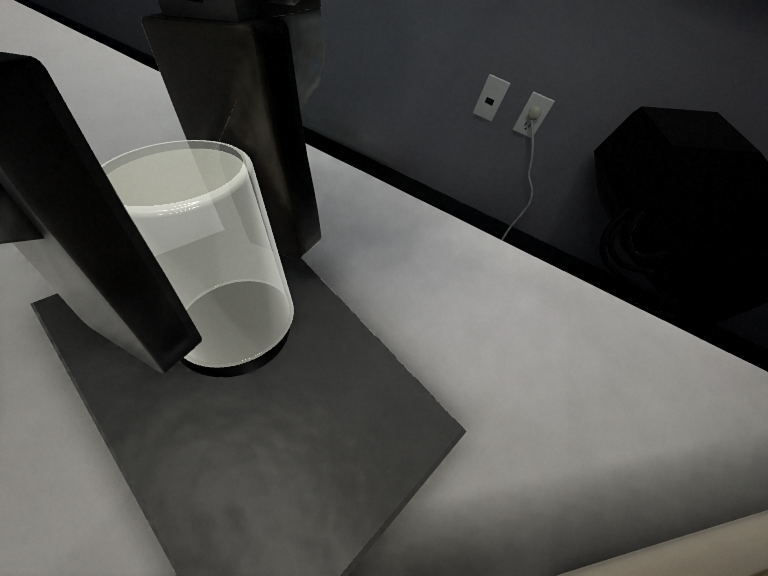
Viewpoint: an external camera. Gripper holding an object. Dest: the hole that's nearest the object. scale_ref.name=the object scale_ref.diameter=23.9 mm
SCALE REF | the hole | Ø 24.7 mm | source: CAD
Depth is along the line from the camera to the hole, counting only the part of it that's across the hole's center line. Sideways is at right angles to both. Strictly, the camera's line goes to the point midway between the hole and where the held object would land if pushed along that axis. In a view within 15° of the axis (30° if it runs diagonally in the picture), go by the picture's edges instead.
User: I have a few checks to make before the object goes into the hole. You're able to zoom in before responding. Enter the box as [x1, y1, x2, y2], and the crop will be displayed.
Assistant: [80, 120, 460, 500]
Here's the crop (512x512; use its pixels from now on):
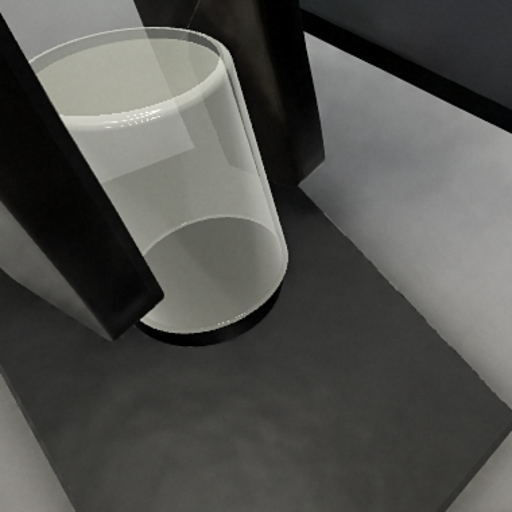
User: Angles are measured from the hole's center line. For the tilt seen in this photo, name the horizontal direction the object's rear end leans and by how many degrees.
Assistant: Left, 8°
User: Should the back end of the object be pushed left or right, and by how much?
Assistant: Right, 8°
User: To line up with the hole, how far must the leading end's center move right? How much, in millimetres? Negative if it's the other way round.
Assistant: -0.8
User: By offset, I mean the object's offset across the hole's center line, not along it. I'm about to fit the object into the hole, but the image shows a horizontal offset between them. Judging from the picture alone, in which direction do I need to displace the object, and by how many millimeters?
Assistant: Left, 0.8 mm.
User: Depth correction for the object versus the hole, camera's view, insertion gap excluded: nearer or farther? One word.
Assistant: farther
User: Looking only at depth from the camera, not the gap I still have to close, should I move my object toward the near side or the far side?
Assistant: Toward the far side.
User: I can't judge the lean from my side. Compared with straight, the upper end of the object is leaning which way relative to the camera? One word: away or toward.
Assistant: away
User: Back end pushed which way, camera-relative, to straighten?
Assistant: Toward the camera.
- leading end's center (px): (209, 267)
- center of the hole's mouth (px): (205, 275)
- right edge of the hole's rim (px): (281, 259)
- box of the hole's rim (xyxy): [119, 215, 283, 346]
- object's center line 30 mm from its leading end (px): (134, 92)
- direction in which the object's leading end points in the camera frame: [-0.03, 0.70, 0.71]
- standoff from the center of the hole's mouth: 4.8 mm
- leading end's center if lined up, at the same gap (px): (202, 259)
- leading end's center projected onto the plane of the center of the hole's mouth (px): (212, 282)
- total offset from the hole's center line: 1.9 mm
